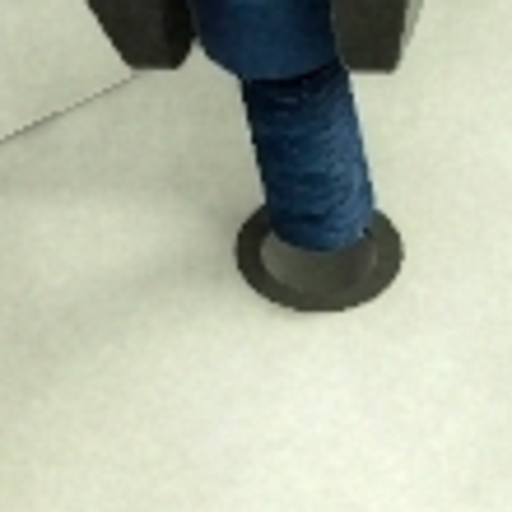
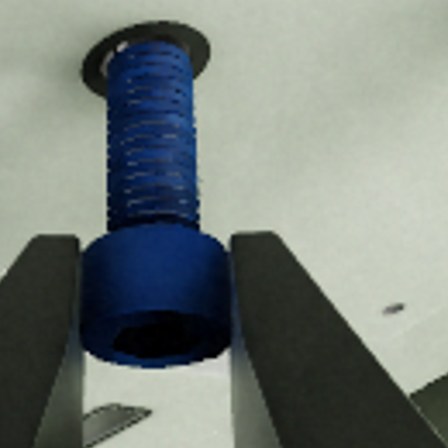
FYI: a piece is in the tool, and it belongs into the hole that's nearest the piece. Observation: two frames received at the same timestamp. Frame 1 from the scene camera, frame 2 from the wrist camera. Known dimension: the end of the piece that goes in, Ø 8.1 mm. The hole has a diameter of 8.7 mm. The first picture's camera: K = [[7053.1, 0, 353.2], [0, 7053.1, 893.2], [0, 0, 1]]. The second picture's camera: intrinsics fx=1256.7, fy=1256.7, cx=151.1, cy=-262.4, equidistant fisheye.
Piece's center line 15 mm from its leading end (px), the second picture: (153, 204)
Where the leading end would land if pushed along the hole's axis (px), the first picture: (323, 234)
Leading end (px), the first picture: (324, 217)
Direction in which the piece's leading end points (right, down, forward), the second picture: [-0.02, -0.63, 0.78]
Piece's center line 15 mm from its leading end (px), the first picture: (292, 74)
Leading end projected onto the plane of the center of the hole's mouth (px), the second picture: (146, 52)
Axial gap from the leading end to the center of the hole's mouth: 2 mm
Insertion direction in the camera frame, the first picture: [-0.03, 0.62, 0.78]

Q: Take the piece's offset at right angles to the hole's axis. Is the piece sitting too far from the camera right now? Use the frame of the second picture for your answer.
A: No
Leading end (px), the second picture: (149, 67)
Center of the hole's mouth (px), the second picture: (146, 63)
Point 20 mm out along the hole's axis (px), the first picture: (325, 62)

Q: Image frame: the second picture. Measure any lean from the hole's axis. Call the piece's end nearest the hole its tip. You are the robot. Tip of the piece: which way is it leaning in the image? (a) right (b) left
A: a

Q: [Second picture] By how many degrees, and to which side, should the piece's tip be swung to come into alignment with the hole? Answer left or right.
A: 10 degrees, left
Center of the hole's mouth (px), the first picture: (319, 251)
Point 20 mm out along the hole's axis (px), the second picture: (191, 240)
